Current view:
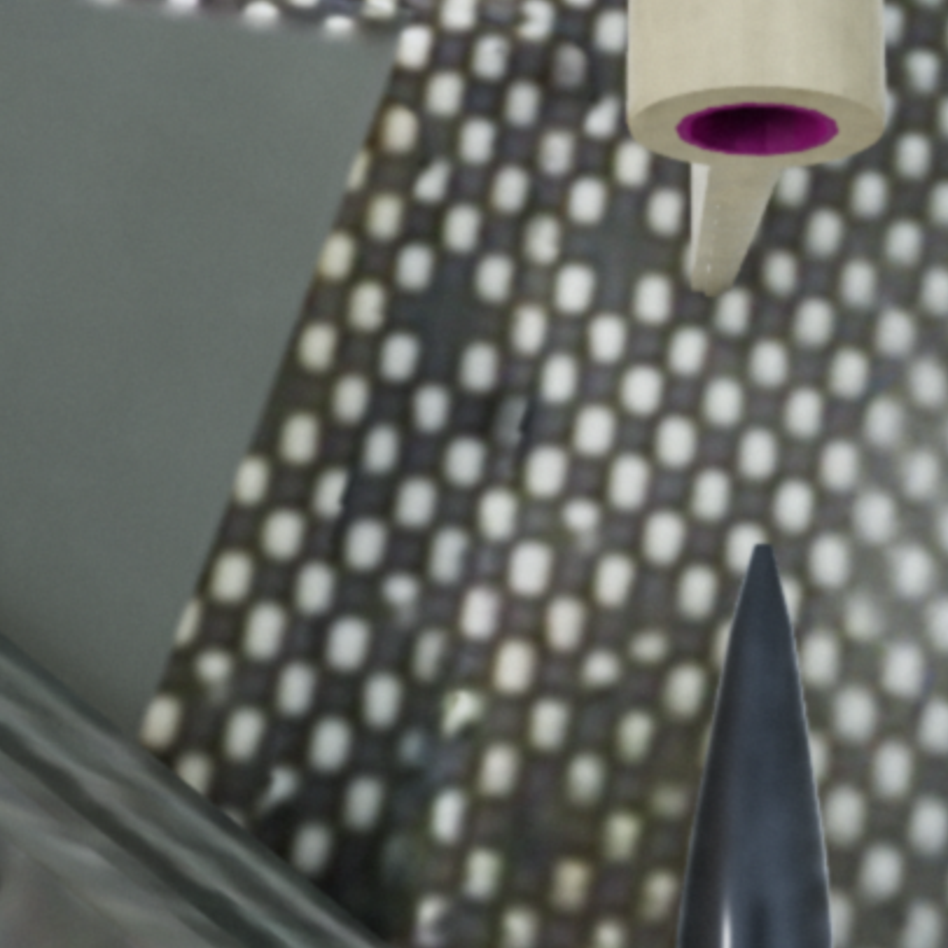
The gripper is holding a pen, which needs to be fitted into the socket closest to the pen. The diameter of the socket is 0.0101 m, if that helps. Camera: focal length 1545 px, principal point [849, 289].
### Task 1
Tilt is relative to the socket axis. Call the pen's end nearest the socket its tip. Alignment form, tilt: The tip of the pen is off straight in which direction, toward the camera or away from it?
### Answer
The tip is off straight by 6° away from the camera.

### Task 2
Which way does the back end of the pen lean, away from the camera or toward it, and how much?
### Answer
Toward the camera, 6 degrees.

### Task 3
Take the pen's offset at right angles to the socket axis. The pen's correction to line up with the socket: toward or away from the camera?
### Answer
Away

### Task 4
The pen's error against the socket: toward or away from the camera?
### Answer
Toward

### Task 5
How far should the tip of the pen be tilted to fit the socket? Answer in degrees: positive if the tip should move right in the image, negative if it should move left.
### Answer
-2°

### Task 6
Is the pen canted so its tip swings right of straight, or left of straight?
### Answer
Right
